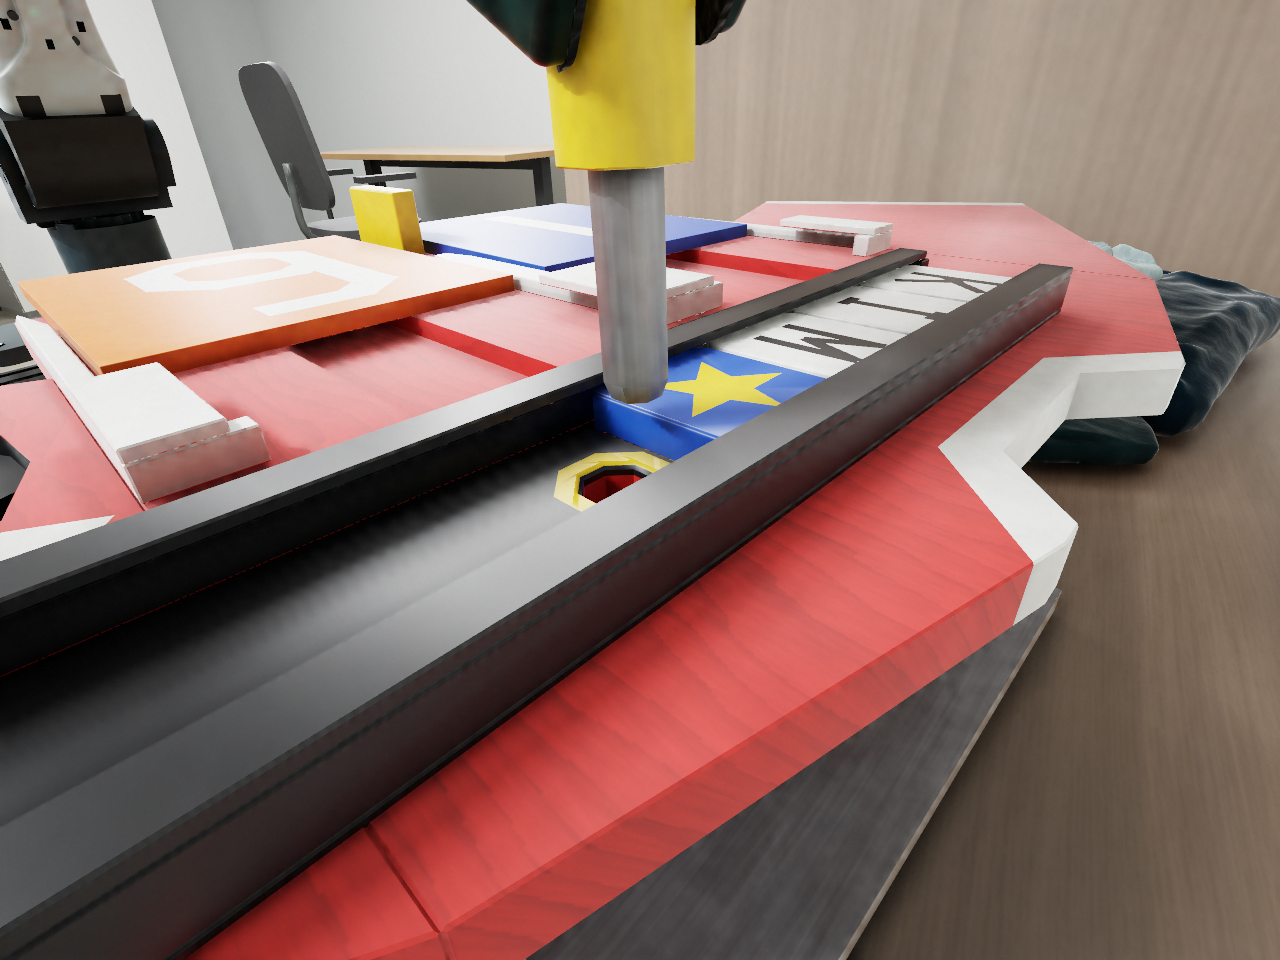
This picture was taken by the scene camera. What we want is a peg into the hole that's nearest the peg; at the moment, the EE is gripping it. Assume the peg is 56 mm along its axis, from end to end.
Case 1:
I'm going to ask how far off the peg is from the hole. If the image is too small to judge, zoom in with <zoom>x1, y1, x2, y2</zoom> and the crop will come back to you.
<zoom>440, 150, 910, 620</zoom>
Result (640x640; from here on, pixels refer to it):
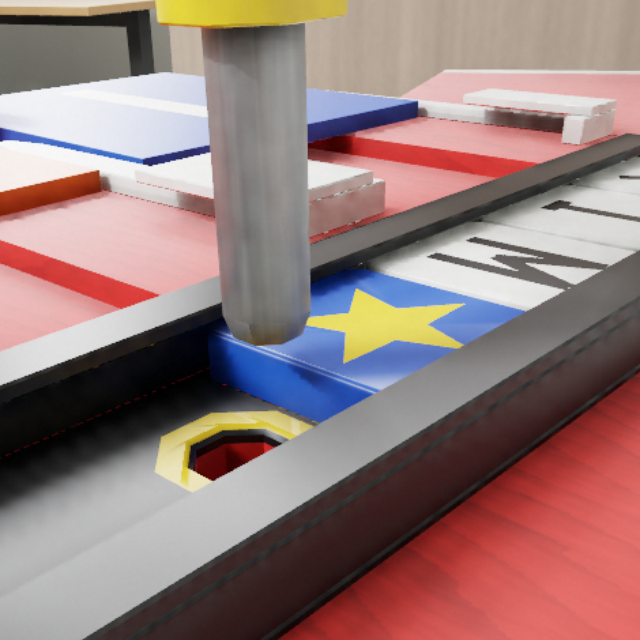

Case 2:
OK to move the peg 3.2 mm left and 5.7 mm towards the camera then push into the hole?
Yes. It's already straight, so go ahead.
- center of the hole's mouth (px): [242, 451]
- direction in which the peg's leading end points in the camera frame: [0.04, 0.85, 0.52]
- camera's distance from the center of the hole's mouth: 9.3 cm
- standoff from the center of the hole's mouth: 11.0 mm
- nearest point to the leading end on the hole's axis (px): [238, 356]
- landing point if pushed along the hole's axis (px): [270, 424]
